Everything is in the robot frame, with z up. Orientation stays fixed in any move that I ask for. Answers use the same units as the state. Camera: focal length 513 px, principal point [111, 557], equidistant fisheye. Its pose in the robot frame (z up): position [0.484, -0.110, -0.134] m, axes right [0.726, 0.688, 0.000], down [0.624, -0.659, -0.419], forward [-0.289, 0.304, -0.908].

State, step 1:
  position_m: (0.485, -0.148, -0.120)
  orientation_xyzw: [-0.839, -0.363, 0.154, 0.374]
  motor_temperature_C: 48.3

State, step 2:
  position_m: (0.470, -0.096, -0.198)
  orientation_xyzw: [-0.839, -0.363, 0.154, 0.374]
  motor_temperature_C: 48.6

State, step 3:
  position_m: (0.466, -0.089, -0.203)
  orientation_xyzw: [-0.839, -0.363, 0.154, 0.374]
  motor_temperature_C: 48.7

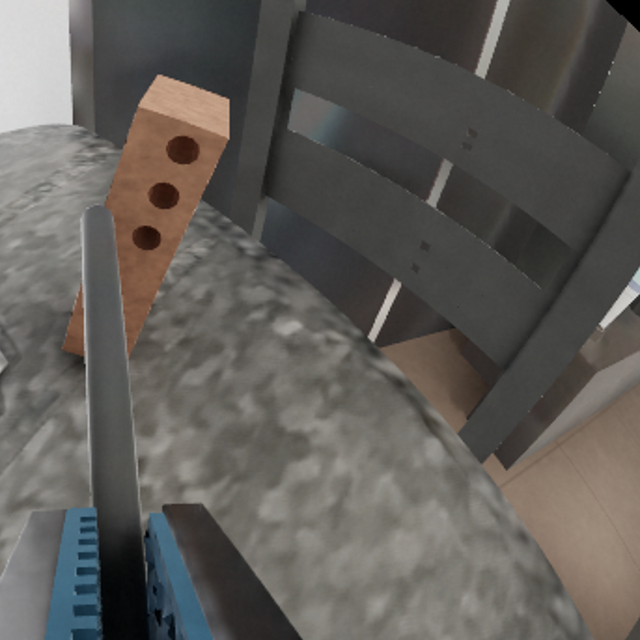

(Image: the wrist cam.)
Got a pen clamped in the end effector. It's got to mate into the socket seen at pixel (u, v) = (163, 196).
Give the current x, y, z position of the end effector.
(0.466, -0.089, -0.203)
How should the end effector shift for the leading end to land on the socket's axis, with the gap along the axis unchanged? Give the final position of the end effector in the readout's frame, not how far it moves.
(0.477, -0.082, -0.209)
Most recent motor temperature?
48.7 C
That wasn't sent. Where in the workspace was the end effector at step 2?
(0.470, -0.096, -0.198)
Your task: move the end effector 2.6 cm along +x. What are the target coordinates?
(0.492, -0.089, -0.203)
